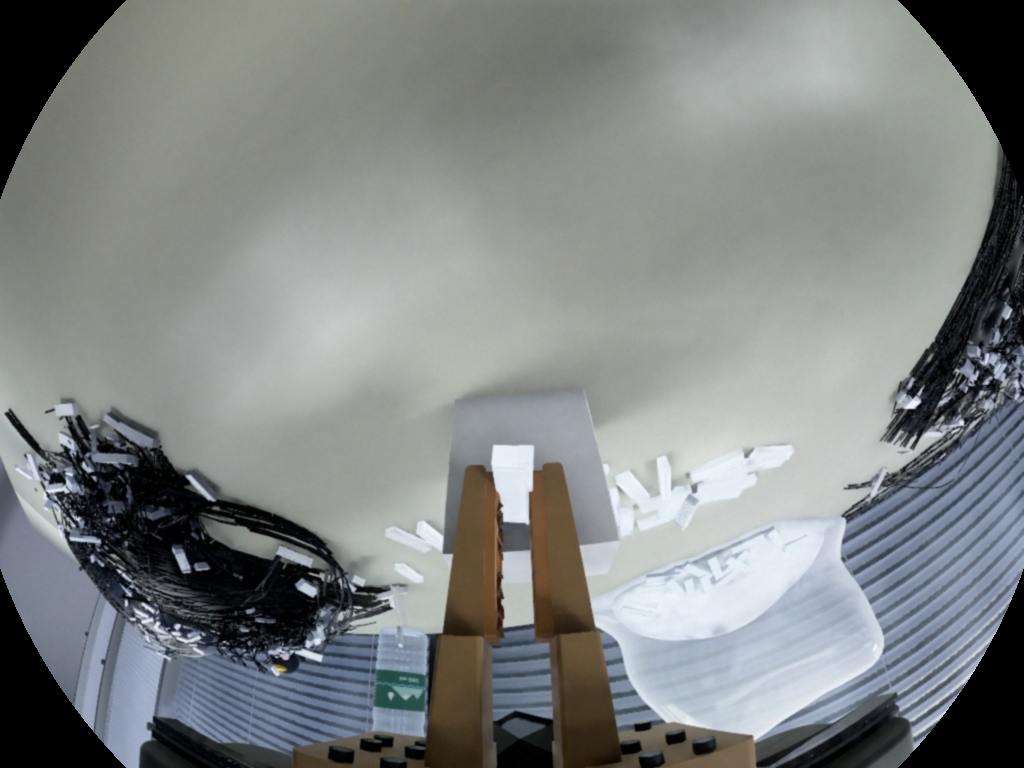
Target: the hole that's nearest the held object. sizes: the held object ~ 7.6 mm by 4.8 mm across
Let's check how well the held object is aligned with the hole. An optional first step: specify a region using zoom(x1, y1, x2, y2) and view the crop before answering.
zoom(470, 420, 640, 590)
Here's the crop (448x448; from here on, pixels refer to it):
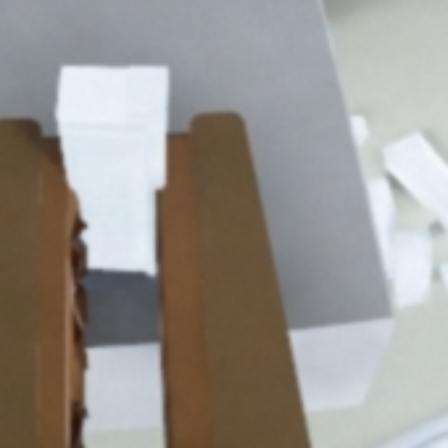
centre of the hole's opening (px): (105, 260)
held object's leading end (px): (123, 251)
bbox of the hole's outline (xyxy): [58, 228, 155, 292]
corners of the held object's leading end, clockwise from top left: (85, 226), (163, 230), (161, 276), (81, 272)
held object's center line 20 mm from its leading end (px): (117, 162)
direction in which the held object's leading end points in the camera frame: [0.03, 0.65, 0.76]
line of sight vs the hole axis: 28°
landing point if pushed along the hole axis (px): (127, 286)

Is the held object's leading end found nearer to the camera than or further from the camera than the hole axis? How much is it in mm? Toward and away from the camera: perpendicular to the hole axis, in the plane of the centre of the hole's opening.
nearer, 3.4 mm

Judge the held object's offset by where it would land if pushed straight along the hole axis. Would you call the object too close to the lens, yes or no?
Yes

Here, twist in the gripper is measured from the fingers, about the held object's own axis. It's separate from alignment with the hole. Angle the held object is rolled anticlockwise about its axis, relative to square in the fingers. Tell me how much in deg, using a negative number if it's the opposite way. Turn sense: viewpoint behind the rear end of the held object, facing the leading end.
-5

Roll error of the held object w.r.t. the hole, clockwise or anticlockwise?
clockwise

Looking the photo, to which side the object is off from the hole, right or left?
Right

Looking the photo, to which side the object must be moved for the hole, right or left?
Left

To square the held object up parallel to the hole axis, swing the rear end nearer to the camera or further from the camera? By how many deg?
further, 8°
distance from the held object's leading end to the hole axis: 3.9 mm
